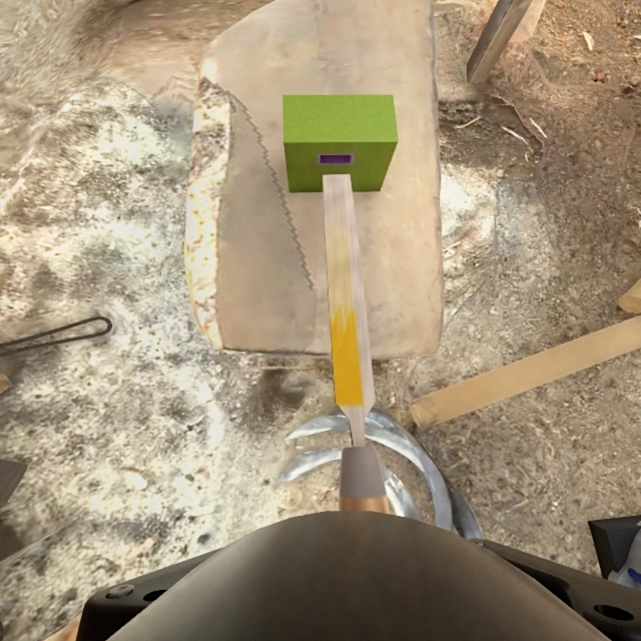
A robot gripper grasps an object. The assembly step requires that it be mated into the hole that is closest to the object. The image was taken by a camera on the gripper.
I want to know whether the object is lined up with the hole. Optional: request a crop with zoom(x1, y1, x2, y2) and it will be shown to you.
zoom(250, 110, 430, 290)
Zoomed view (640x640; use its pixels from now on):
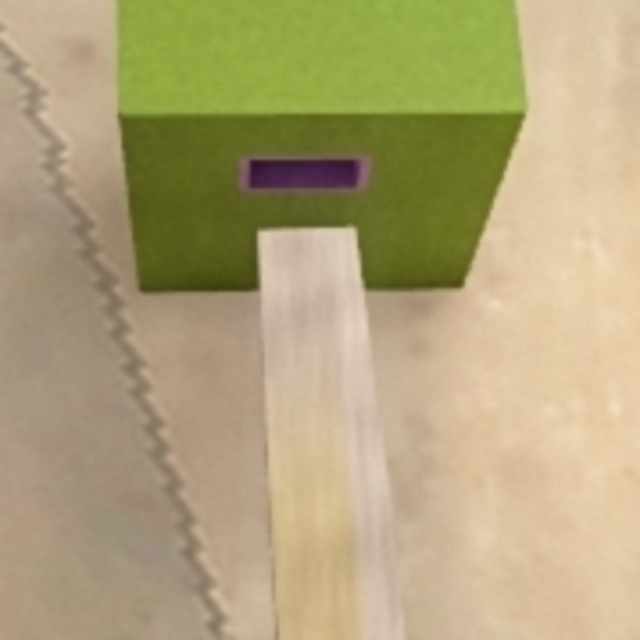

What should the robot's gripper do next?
Swing the object's rear end 10 deg to the far side, pivoting on its leading end. Shift the object 8 mm to the far side. Then push it straight in.

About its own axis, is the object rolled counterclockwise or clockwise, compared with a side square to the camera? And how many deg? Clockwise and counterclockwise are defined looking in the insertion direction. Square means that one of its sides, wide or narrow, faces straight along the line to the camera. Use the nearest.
7 deg clockwise

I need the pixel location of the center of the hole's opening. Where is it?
(304, 174)

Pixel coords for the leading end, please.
(305, 236)

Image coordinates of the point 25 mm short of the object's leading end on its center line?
(313, 325)

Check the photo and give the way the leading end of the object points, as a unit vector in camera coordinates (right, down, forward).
[-0.04, -0.93, 0.37]

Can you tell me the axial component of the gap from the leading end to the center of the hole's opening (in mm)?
23

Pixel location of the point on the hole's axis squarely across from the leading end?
(309, 262)
